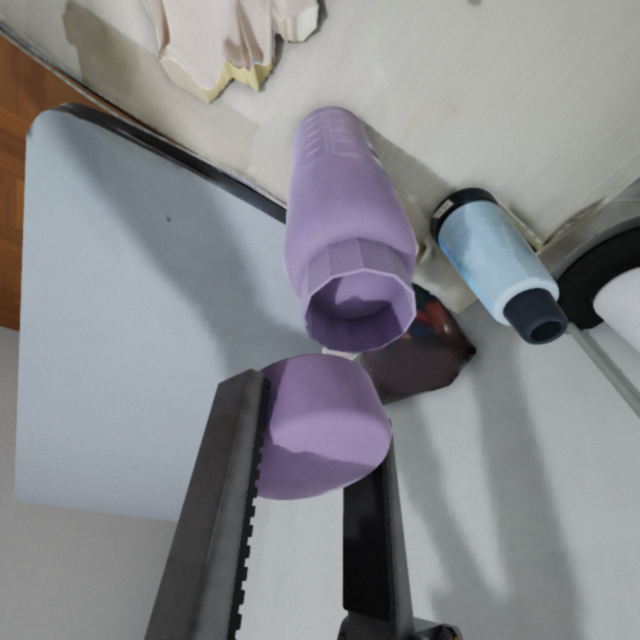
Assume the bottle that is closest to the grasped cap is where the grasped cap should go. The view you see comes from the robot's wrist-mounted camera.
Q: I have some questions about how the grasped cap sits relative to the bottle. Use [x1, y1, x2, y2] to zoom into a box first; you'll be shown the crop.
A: [160, 160, 470, 470]
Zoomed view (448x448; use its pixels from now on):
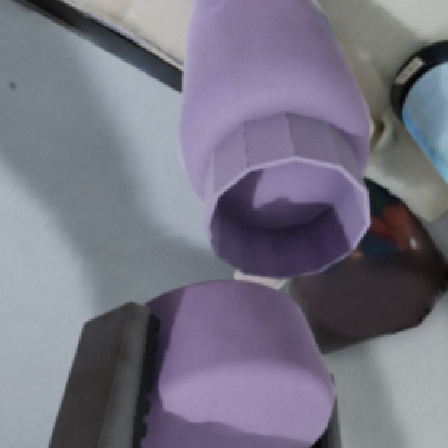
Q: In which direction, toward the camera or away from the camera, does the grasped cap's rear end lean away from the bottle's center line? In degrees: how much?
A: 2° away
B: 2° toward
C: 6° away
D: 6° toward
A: B
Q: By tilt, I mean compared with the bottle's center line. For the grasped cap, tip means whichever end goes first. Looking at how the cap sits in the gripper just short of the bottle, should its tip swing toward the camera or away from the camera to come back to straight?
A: Its tip should swing 2° toward the camera.
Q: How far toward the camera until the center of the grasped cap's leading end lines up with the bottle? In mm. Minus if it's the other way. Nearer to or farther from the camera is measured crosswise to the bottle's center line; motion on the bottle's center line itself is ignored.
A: 15
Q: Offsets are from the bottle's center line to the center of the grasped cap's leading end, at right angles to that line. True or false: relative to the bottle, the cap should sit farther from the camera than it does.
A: False
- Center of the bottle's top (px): [287, 225]
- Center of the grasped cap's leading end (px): [207, 348]
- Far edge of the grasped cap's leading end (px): [217, 398]
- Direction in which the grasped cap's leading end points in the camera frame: [-0.22, -0.64, 0.73]
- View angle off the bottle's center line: 44°
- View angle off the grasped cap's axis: 56°
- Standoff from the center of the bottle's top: 31 mm
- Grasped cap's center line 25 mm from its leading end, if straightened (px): [207, 440]
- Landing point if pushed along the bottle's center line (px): [208, 265]
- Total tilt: 11°
